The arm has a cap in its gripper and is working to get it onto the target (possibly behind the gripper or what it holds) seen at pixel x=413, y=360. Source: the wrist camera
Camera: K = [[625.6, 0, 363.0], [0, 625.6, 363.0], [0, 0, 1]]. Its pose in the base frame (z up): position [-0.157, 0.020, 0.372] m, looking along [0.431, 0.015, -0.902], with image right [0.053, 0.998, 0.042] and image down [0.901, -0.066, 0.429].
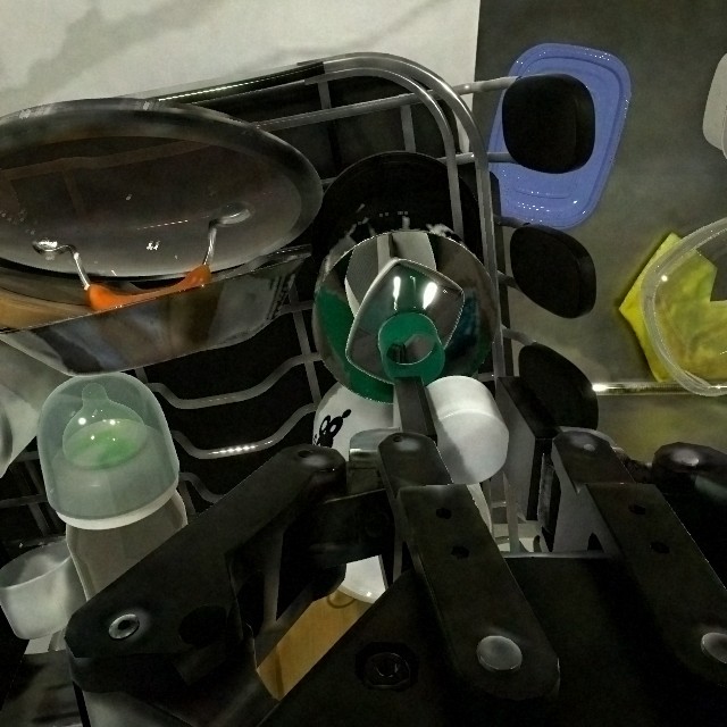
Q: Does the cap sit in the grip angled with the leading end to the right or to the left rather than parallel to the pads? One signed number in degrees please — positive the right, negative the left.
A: -1
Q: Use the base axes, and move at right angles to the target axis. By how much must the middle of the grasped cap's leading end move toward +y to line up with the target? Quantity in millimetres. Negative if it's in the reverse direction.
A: -7.2
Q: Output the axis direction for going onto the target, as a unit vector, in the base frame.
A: [0.00, 0.00, -1.00]
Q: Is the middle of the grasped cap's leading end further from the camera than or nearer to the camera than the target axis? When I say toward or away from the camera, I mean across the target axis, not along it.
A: further
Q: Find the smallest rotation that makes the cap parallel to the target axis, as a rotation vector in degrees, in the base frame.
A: [0, -1, 0]
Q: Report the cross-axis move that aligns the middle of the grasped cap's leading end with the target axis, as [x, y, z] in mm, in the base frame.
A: [-1.8, -7.2, 0.0]
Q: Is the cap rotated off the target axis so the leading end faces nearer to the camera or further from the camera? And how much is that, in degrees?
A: nearer, 1°
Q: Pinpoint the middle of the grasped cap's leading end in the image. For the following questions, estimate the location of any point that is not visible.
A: (453,412)
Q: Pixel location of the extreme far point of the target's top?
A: (422,386)
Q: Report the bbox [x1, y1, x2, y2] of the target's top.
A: [382, 331, 445, 387]
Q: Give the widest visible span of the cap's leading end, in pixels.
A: 85 px
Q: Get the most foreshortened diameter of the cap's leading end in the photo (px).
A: 71 px
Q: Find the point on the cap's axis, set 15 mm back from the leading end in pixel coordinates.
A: (463,443)
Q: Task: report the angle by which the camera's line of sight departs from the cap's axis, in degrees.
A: 33°
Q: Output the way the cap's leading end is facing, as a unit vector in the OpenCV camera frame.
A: [-0.05, -0.44, 0.89]
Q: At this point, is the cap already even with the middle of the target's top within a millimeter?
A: no
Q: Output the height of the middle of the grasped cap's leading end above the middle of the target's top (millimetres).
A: 31.6 mm
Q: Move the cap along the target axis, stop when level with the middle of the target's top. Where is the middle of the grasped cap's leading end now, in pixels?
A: (436,363)
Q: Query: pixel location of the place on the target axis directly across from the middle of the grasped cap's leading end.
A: (427,409)
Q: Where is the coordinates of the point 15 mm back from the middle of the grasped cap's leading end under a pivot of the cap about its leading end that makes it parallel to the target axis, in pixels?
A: (463,442)
